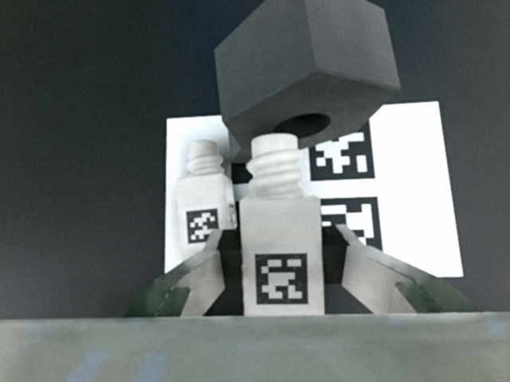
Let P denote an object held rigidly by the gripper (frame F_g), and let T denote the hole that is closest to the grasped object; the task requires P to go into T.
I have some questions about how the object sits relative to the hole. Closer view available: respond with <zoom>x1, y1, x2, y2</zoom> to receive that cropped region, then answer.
<zoom>140, 70, 440, 370</zoom>
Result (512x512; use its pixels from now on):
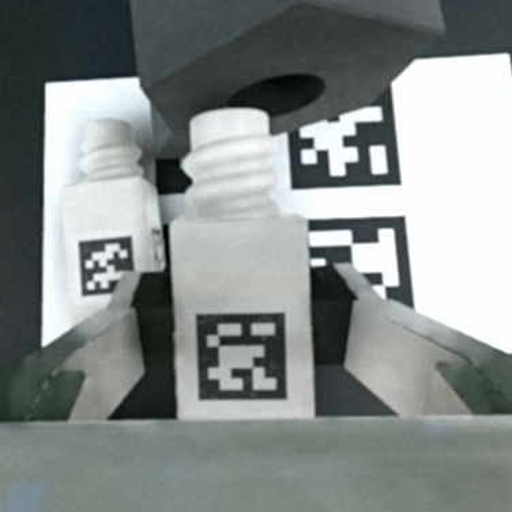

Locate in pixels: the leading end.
(228, 118)

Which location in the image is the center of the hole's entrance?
(273, 100)

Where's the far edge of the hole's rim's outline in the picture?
(272, 117)

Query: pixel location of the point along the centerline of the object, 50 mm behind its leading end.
(236, 306)

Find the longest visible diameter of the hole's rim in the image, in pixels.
104 px

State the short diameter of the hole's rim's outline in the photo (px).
40 px

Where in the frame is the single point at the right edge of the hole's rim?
(325, 89)

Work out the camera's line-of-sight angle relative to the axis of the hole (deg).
68°

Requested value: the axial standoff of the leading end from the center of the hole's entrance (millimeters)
4.0 mm

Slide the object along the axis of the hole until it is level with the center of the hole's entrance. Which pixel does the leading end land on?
(226, 104)

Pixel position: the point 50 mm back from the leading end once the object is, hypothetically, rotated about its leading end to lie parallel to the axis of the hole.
(254, 313)

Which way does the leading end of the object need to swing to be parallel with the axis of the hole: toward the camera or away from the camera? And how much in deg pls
away, 7°

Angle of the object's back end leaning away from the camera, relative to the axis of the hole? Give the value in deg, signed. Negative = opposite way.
7

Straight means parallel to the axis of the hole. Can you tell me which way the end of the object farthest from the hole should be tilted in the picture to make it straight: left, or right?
Right

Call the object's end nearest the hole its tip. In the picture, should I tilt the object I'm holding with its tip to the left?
Yes

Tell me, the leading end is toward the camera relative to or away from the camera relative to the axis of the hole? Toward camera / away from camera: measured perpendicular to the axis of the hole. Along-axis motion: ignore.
toward

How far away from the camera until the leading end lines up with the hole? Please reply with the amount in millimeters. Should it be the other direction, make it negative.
3.7

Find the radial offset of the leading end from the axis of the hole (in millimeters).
12.8 mm
